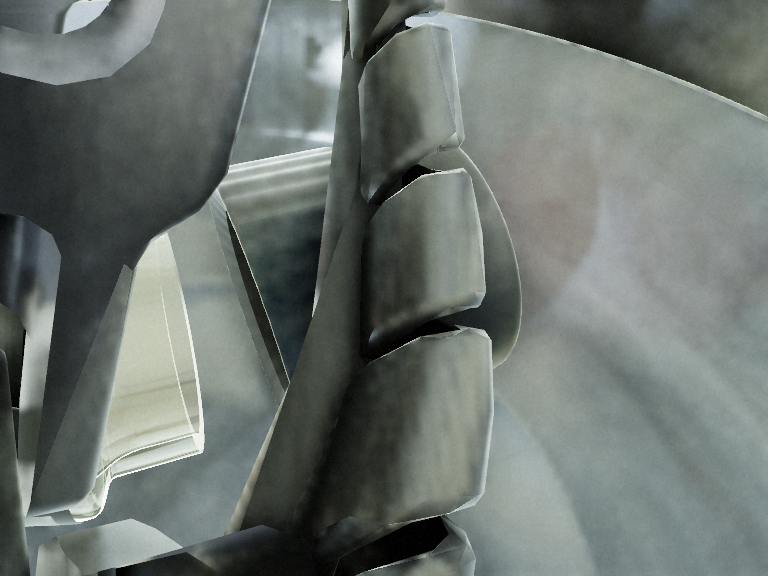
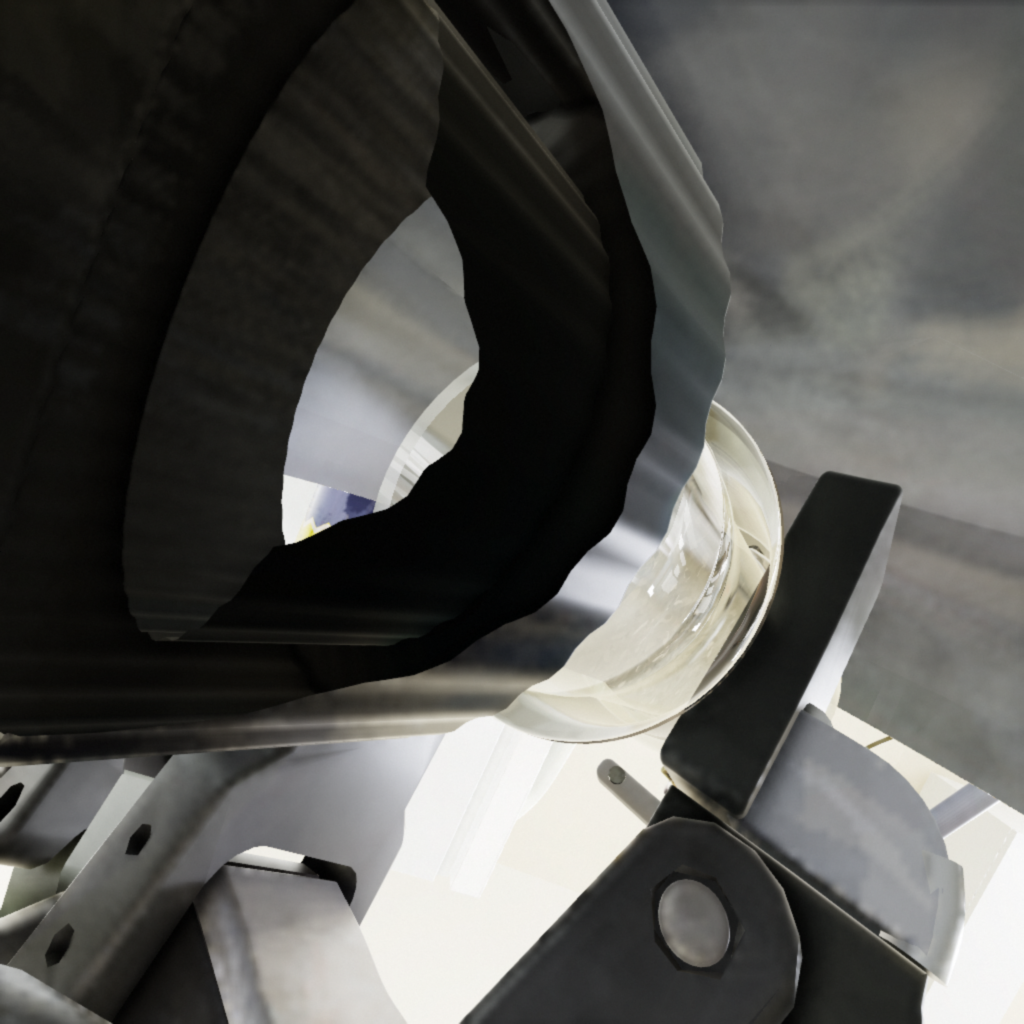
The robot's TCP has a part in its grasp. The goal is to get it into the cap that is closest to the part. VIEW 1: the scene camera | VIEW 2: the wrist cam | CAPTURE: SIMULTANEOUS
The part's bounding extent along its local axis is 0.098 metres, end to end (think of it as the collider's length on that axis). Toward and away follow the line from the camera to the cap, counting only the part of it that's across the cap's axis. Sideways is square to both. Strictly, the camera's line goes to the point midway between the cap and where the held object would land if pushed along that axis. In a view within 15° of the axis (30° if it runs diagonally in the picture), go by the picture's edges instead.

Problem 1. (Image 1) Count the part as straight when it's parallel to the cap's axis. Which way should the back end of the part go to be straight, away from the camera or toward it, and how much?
Away from the camera, 8 degrees.
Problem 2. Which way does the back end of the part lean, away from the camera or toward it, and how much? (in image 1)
Toward the camera, 8 degrees.
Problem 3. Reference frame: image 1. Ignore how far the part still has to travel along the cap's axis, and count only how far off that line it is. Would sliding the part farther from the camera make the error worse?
No
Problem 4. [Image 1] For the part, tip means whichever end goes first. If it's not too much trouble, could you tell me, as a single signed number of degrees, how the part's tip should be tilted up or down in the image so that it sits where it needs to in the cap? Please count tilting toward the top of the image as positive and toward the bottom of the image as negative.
+8°
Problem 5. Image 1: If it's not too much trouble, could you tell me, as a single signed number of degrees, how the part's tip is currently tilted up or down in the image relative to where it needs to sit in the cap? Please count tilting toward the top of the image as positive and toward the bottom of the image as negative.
-8°
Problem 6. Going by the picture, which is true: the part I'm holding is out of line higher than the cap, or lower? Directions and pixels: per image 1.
higher
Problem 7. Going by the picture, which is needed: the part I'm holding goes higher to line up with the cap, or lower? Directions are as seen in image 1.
lower
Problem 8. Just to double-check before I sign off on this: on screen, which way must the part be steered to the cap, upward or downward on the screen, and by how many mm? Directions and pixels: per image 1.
Downward, 1.7 mm
